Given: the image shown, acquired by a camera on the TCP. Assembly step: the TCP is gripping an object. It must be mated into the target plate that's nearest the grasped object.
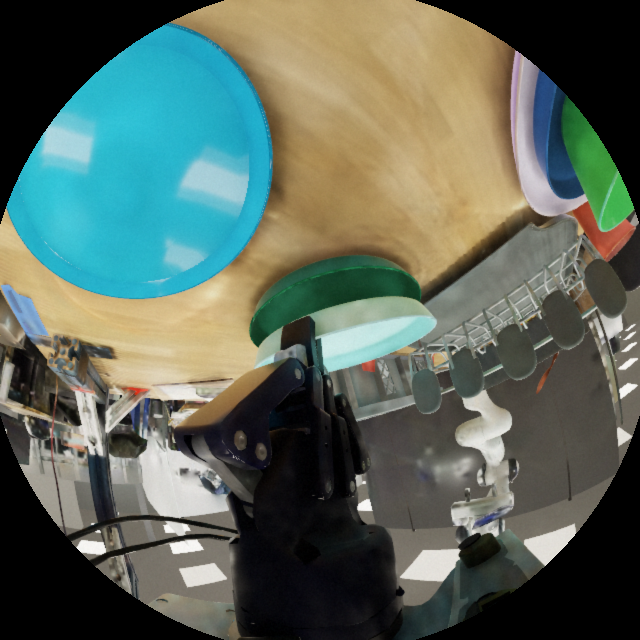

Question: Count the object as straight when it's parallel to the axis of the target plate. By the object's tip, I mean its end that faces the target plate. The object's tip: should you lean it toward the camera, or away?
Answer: away

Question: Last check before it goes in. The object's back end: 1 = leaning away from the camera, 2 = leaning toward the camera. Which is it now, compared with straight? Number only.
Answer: 1
